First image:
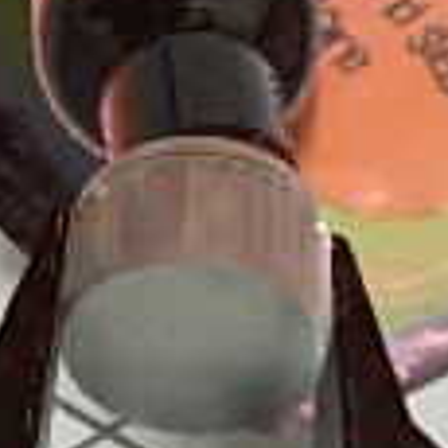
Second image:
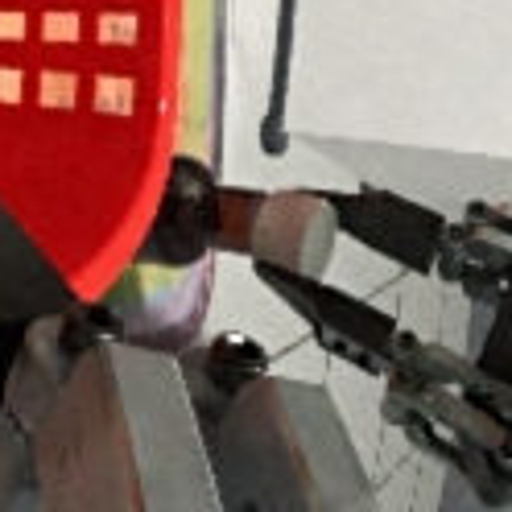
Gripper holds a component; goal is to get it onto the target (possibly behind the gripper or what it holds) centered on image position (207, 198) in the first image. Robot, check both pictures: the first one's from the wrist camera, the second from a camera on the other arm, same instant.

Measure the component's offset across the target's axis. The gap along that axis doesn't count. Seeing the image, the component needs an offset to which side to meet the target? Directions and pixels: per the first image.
The right
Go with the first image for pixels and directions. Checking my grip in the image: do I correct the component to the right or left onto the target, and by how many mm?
Right, 1.9 mm
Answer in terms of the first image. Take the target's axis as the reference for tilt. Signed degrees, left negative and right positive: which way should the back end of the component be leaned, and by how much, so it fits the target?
+9°
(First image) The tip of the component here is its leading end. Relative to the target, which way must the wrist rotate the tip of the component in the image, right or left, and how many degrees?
Left, 9 degrees
